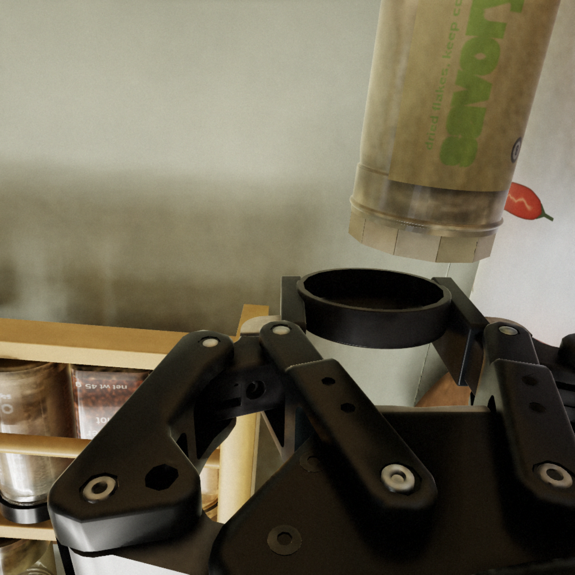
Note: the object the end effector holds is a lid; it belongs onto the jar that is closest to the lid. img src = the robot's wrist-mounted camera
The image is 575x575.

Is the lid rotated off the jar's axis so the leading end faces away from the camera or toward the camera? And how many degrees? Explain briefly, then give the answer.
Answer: Leading end at (372, 286)
10 mm back along its center line: (369, 314)
If it were straight, that would be at (367, 313)
The difference has a component of 1.0 px toward the camera
At about 1.22 px/mm, that's 1.0 / 1.22 = 0.8 mm
Its back end leans asin(0.8 / 10) = 5° that way, so its leading end points away from the camera
Answer: Away, 5°
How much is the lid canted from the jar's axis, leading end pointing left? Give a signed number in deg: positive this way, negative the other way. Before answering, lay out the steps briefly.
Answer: Leading end at (372, 286)
10 mm back along its center line: (369, 314)
If it were straight, that would be at (367, 313)
The difference has a component of 2.7 px right
At about 3.0 px/mm, that's 2.7 / 3.0 = 0.9 mm
Its back end leans asin(0.9 / 10) = 5° that way, so its leading end points left
Answer: +5
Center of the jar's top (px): (417, 239)
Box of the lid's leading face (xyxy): [296, 267, 450, 312]
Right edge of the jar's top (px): (489, 251)
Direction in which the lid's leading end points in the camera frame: [0.02, -0.96, -0.29]
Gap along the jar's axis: 17.3 mm
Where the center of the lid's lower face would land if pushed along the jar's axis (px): (380, 236)
